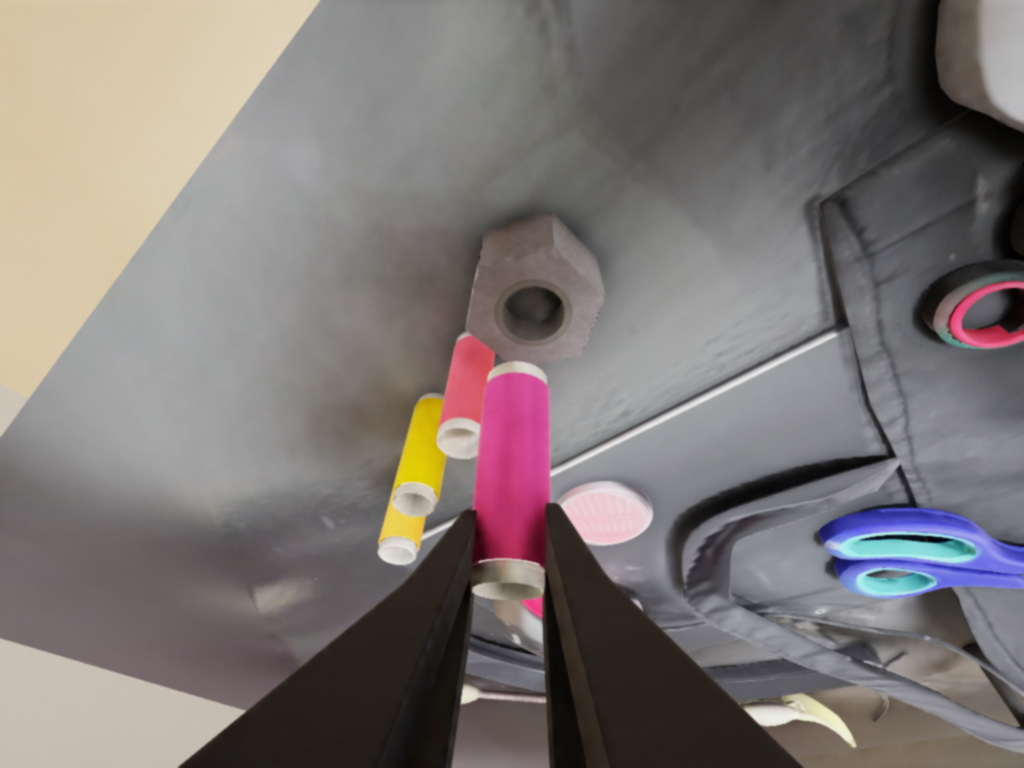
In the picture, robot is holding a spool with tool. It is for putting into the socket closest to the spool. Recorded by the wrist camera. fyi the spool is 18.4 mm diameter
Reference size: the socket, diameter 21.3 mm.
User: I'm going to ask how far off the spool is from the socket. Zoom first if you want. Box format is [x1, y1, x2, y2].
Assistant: [280, 140, 740, 600]
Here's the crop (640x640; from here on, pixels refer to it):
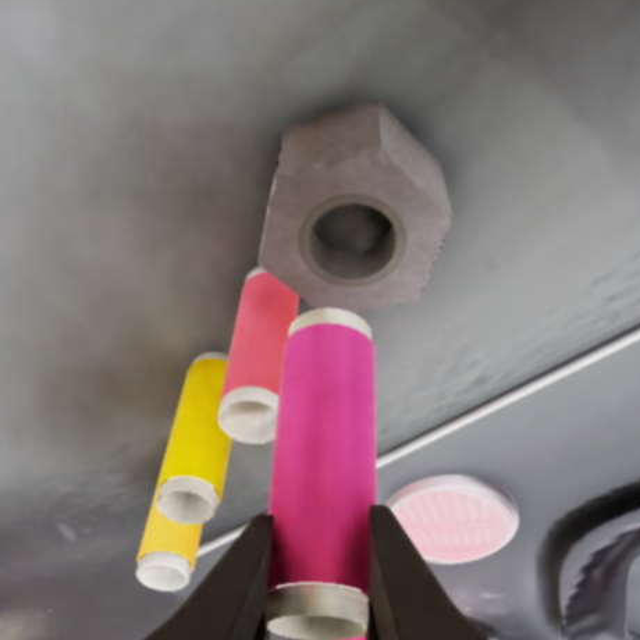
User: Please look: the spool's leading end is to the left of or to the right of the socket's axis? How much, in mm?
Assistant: left, 4.8 mm
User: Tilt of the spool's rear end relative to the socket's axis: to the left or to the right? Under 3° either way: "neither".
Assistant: neither
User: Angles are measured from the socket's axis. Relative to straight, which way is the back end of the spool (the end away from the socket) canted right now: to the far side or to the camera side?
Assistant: Far side
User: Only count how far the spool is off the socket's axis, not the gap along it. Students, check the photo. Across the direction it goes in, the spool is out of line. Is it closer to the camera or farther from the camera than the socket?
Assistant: Farther
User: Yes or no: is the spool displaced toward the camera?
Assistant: No
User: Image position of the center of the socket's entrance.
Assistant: (352, 242)
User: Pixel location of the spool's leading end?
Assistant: (330, 332)
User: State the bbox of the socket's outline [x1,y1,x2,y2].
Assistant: [308, 203, 396, 278]
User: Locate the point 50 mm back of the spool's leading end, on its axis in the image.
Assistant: (319, 579)
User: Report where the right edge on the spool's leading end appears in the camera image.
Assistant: (371, 333)
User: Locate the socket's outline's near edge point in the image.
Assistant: (353, 203)
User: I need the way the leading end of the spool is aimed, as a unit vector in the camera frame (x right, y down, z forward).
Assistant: [0.04, -0.80, 0.60]
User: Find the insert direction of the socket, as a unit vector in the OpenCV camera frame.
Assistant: [0.03, -0.64, 0.76]
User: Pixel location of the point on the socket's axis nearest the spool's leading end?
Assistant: (353, 327)
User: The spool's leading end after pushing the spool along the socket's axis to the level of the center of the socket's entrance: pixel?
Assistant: (332, 247)
